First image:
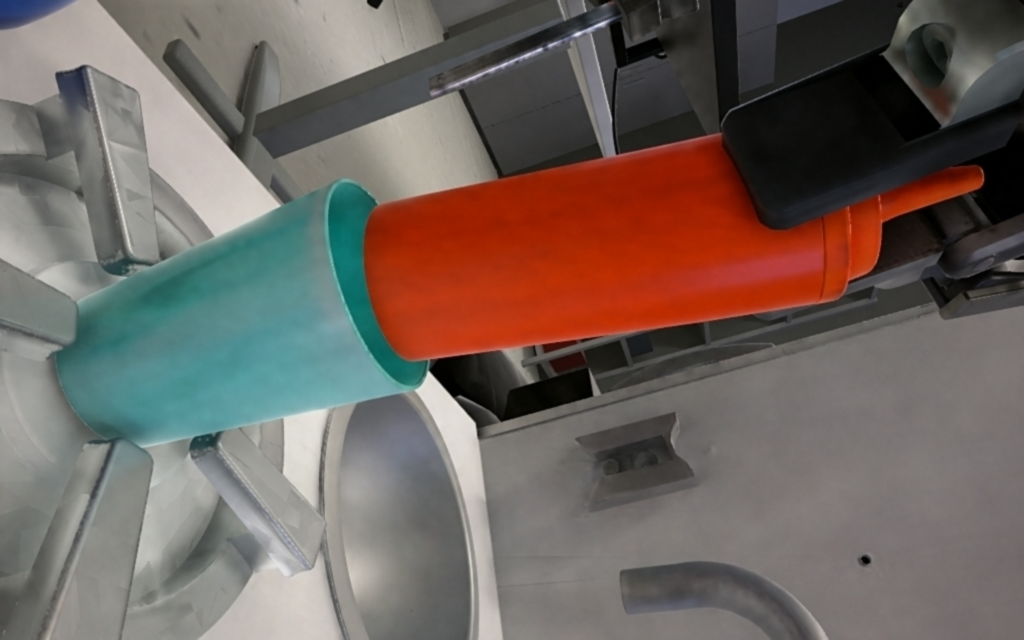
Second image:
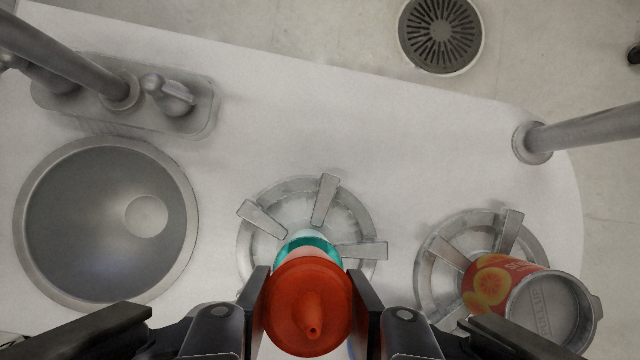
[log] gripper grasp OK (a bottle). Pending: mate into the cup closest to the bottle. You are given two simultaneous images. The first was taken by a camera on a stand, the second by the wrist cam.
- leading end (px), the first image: [400, 282]
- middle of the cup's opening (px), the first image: [384, 284]
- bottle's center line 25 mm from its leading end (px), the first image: [510, 263]
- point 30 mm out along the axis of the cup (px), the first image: [514, 241]
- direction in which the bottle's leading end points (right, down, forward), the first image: [-0.96, 0.15, 0.24]
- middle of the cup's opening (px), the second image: [308, 271]
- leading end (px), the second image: [307, 272]
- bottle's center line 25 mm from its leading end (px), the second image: [307, 278]
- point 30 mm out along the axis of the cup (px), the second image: [308, 287]
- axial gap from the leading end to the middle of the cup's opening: 3 mm
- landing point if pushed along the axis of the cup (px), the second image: [307, 270]
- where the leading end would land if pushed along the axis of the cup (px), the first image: [386, 287]
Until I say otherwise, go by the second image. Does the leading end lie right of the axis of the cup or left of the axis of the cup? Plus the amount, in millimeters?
1 mm left
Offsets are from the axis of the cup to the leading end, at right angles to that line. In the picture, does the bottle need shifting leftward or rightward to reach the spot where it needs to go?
It needs shifting rightward.
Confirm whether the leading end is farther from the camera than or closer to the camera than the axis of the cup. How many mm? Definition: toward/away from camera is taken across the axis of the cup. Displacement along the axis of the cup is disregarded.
0 mm
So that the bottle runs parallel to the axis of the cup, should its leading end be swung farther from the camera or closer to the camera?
closer
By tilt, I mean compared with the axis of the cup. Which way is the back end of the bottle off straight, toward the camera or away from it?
Toward the camera, by 9°.
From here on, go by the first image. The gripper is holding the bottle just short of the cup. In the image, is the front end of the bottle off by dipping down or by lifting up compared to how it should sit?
up
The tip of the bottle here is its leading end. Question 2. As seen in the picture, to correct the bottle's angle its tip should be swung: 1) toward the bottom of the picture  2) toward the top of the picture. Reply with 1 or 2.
1
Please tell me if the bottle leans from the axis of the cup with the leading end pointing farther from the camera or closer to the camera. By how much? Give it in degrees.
5 degrees farther
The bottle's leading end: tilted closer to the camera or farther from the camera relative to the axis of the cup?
farther
